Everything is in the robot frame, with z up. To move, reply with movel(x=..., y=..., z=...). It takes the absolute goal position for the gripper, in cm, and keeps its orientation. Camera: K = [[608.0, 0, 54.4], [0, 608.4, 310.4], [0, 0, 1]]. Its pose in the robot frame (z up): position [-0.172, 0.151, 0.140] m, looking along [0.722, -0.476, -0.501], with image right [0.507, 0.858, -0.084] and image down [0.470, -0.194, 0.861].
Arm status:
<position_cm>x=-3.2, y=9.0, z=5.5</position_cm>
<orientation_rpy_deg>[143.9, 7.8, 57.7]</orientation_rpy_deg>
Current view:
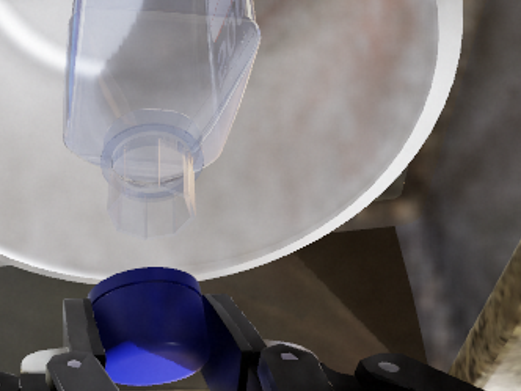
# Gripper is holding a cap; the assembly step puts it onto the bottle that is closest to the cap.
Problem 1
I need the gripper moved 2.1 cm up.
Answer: movel(x=-3.2, y=9.0, z=7.6)
